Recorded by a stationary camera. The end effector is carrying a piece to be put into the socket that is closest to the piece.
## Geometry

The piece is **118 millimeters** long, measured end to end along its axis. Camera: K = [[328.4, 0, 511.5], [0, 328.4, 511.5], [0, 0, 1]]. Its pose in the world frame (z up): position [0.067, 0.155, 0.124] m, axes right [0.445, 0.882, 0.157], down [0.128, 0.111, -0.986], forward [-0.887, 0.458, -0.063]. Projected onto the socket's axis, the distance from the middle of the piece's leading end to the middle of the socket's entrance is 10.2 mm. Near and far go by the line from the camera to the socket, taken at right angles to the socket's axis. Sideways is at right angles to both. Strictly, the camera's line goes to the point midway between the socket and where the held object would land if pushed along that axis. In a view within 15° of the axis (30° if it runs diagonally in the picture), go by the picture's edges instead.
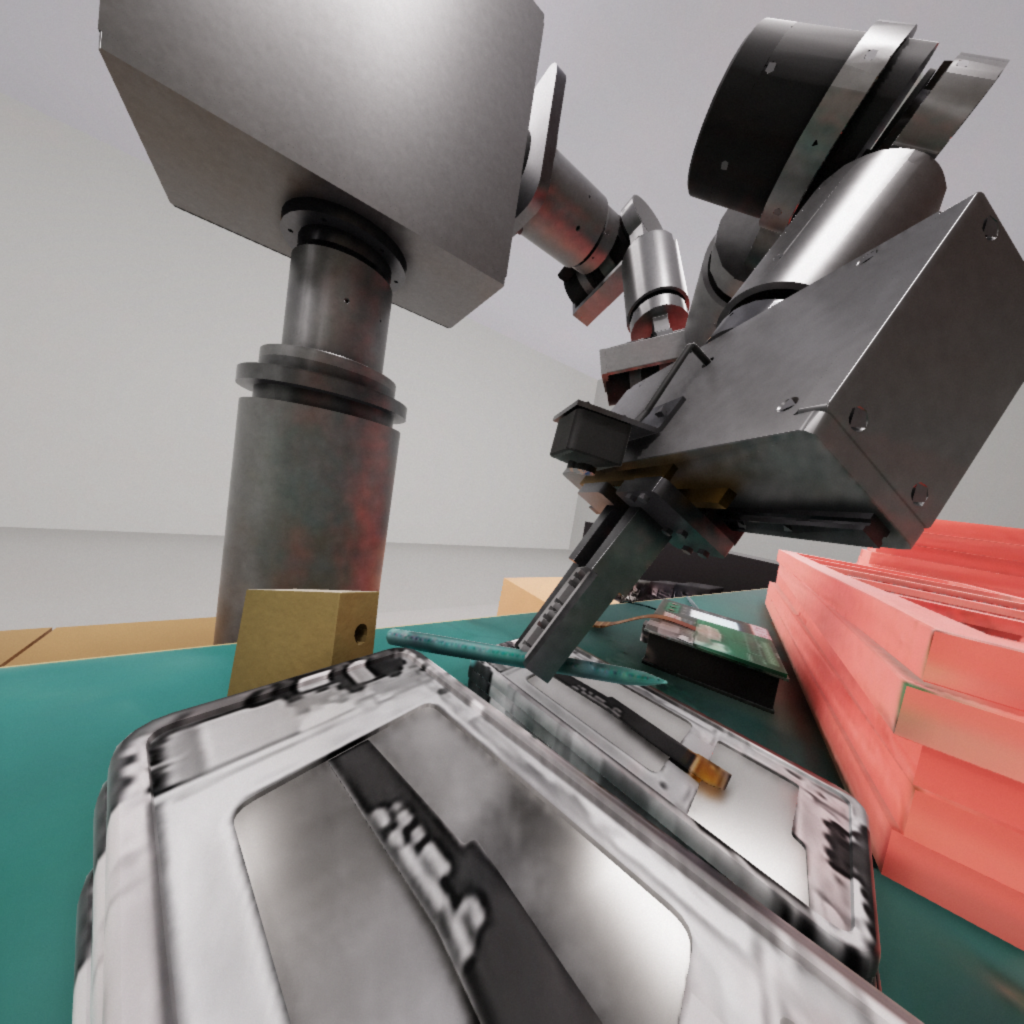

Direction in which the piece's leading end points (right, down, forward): [-0.99, -0.13, 0.08]
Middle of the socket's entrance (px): (361, 634)
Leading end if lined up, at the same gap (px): (381, 635)
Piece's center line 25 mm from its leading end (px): (444, 645)
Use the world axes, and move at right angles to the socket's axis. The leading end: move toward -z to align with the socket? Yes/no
No
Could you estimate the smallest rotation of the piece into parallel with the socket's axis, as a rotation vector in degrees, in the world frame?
[9, -5, -11]
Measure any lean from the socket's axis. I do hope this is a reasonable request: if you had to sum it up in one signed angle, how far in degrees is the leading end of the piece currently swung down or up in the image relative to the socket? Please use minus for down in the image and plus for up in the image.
+5°
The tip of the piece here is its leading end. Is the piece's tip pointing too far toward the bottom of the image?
No
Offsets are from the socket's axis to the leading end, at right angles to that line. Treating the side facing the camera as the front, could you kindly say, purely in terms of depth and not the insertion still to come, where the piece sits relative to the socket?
Behind it
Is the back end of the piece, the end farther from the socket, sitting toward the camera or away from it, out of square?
Away from it
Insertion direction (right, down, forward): [-0.96, 0.04, 0.28]
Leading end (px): (388, 636)
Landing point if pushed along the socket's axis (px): (368, 634)
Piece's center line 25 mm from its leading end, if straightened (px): (439, 639)
